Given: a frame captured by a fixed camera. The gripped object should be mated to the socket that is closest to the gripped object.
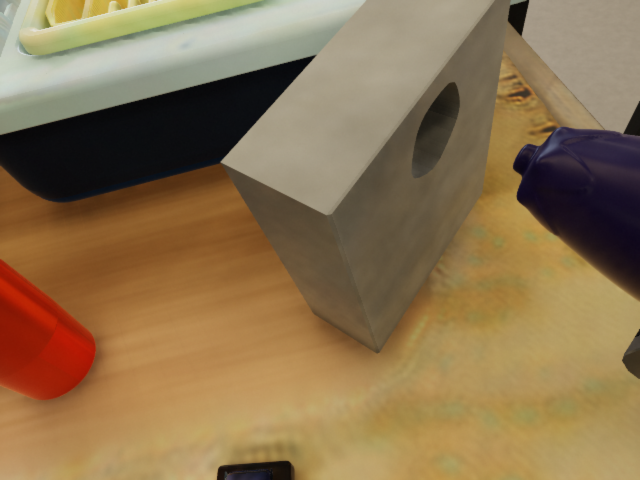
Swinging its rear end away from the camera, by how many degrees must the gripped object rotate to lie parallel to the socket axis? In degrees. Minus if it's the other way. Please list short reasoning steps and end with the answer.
If it were straight, the gripped object would be seen about 80° from end-on
It's seen about 85° from end-on
Its rear end leans 85 - 80 = 5° farther from the camera, so its leading end points closer to the camera
Final answer: -5
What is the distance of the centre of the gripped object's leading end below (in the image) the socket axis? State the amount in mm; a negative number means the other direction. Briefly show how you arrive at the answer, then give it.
Leading end at (517, 155), socket at (436, 132)
Gap along the axis ≈ 21.5 mm
Pushed straight in, it lands at (436, 127)
Its miss has a component of 5.6 px up in the image
Scale that way ≈ 3.97 px/mm
Offset = 5.6 / 3.97 = 1.4 mm
Final answer: -1.4
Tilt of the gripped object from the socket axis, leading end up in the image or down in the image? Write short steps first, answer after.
Leading end at (517, 155)
20 mm back along its center line: (601, 192)
If it were straight, that would be at (605, 185)
The difference has a component of 8.0 px down in the image
At about 4.71 px/mm, that's 8.0 / 4.71 = 1.7 mm
Its rear end leans asin(1.7 / 20) = 5° that way, so its leading end points up in the image
Final answer: Up
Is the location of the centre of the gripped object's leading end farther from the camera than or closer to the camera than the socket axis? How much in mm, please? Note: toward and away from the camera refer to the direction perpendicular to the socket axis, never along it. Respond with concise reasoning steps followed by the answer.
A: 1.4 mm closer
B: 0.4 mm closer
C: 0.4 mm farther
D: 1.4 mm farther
Leading end at (517, 155), socket at (436, 132)
Gap along the axis ≈ 21.5 mm
Pushed straight in, it lands at (436, 127)
Its miss has a component of 1.7 px closer to the camera
Scale that way ≈ 1.25 px/mm
Offset = 1.7 / 1.25 = 1.4 mm
Final answer: A
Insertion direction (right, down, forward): [-0.79, -0.42, 0.44]
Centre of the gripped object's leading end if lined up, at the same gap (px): (515, 161)
